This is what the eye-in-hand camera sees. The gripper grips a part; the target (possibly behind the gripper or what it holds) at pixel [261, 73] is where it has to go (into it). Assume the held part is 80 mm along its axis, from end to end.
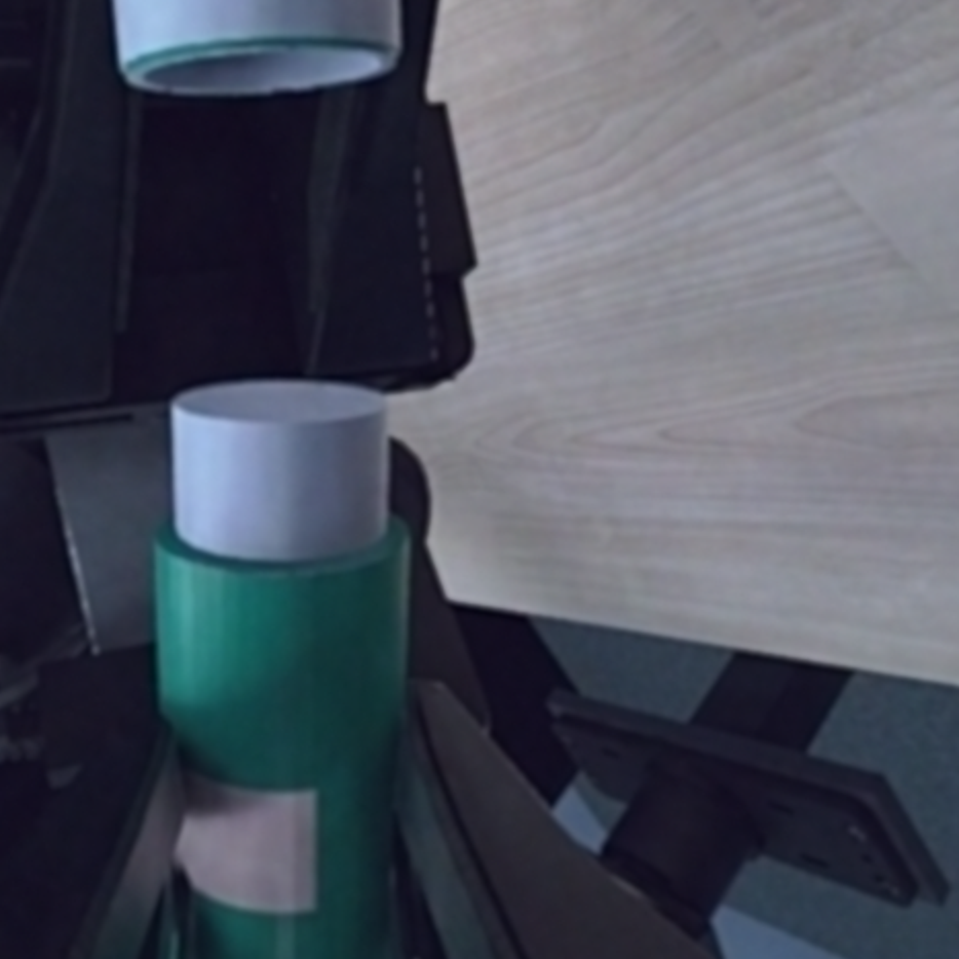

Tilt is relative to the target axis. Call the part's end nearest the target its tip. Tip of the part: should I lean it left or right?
Left.
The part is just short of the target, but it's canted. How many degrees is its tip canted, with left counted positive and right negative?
-3°
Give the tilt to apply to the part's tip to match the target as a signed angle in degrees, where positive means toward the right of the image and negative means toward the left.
-3°
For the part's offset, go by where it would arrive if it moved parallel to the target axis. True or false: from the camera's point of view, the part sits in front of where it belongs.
True
